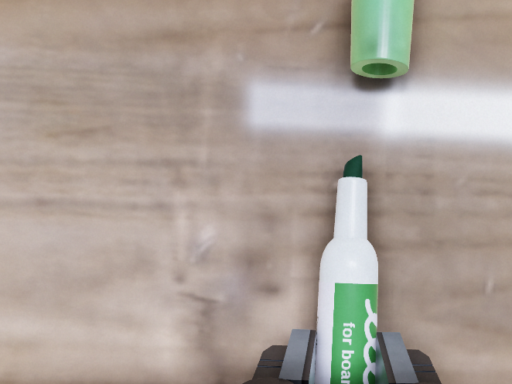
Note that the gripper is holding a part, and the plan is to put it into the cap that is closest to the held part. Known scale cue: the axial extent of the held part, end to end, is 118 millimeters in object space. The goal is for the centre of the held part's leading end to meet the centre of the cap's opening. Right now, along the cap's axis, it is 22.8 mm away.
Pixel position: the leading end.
[356, 155]
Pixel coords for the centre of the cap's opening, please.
[379, 69]
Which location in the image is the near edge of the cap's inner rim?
[380, 63]
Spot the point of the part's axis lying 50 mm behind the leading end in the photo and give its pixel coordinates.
[349, 337]
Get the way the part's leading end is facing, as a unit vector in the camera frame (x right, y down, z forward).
[0.04, -1.00, 0.01]
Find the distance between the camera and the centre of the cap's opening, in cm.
16.2 cm
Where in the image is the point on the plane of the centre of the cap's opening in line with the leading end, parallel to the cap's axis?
[360, 71]
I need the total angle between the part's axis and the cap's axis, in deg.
2°
